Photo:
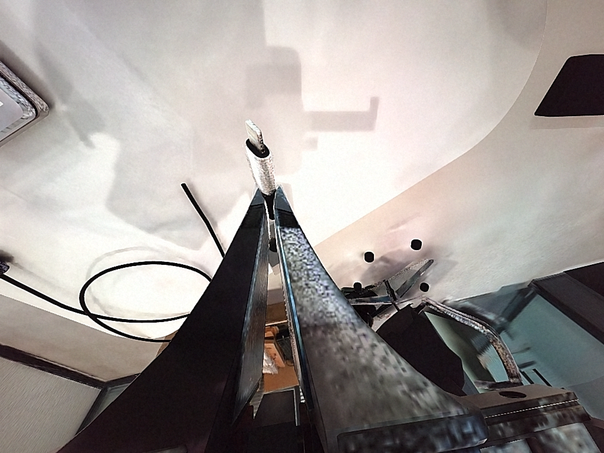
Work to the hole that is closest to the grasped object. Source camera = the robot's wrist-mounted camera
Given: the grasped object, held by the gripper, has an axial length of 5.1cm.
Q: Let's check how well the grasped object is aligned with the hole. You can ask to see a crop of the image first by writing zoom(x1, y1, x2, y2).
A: zoom(210, 160, 330, 280)
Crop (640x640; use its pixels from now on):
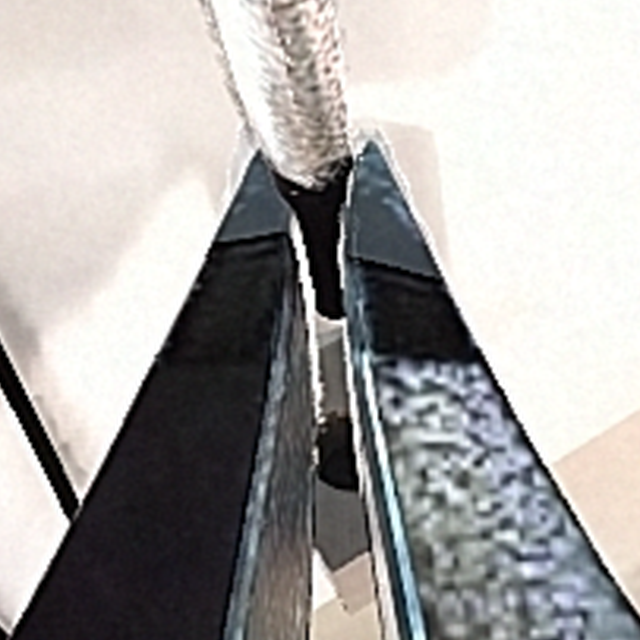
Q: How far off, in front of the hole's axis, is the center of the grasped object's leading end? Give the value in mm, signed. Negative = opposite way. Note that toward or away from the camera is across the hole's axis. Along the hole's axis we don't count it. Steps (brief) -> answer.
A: Leading end at (336, 301), hole at (350, 448)
Gap along the axis ≈ 27.9 mm
Pushed straight in, it lands at (359, 409)
Its miss has a component of 35.8 px away from the viewer
Scale that way ≈ 7.73 px/mm
Offset = 35.8 / 7.73 = 4.6 mm
=> -4.6
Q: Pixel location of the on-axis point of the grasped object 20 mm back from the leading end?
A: (309, 178)
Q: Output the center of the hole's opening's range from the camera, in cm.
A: 12.2 cm
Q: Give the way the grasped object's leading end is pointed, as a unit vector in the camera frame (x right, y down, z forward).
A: [-0.03, 0.43, 0.90]
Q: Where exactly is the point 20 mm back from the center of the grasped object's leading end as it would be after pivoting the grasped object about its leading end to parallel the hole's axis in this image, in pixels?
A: (310, 180)
